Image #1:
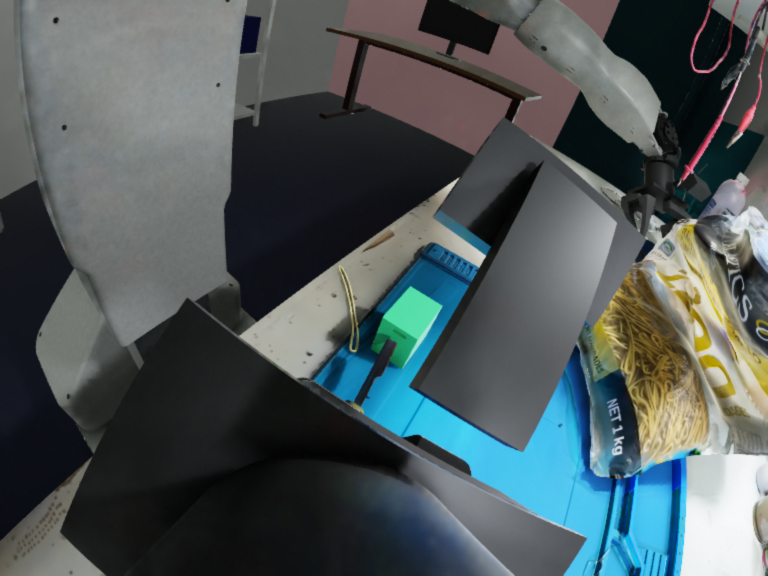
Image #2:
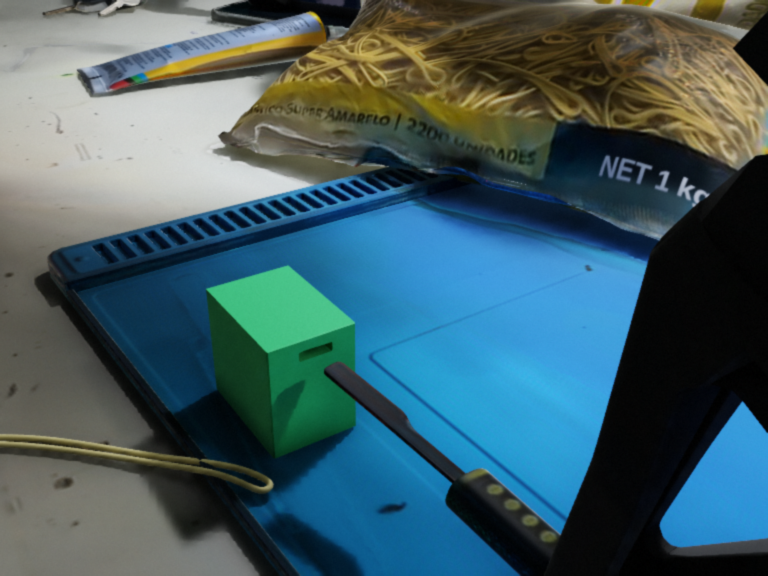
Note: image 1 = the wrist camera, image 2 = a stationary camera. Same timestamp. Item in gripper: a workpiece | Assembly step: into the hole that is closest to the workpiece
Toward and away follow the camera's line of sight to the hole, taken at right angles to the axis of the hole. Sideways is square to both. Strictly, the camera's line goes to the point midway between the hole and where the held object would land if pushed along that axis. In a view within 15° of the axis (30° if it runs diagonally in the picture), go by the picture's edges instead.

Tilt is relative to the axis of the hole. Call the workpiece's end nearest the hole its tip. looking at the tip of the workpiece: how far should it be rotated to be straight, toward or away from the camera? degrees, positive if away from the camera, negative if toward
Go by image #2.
+10°
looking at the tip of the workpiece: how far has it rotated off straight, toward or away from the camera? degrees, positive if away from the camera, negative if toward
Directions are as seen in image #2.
-10°
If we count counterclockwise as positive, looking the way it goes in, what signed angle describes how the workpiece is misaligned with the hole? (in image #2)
-11°
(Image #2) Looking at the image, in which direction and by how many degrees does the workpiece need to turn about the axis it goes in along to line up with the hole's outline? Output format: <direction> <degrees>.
counterclockwise 11
